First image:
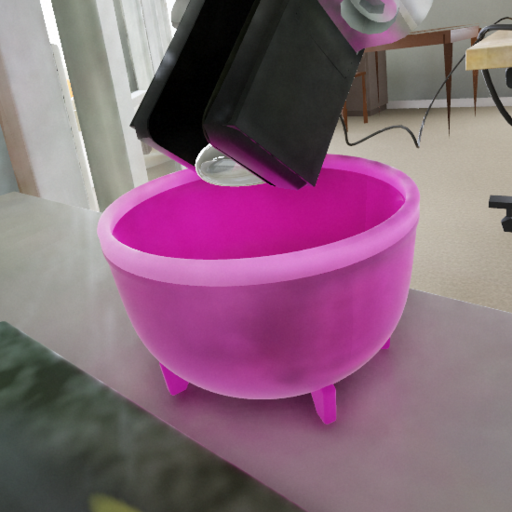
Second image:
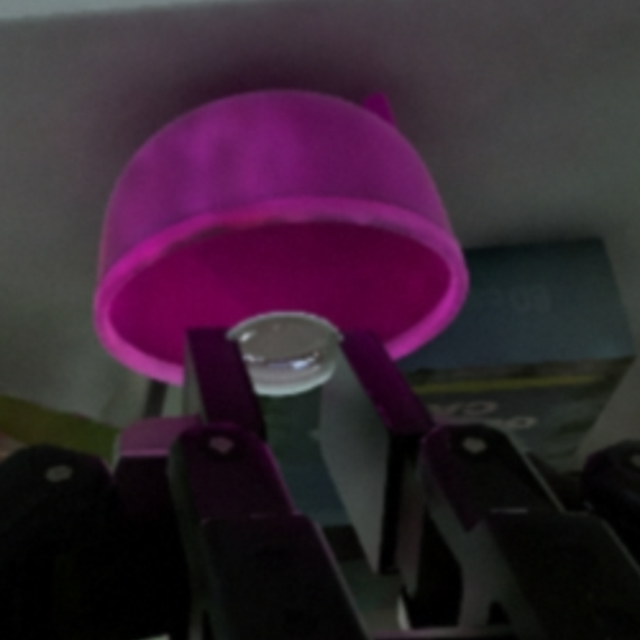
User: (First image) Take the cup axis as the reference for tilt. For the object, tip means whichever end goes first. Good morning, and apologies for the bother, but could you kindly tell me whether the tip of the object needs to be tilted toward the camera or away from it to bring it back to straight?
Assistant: Away

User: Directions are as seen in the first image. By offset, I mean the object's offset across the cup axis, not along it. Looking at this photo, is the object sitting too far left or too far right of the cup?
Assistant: It's sitting too far left.

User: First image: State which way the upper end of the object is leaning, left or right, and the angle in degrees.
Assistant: Right, 2 degrees

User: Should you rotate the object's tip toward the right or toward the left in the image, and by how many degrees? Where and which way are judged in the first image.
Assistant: Toward the right, 2°
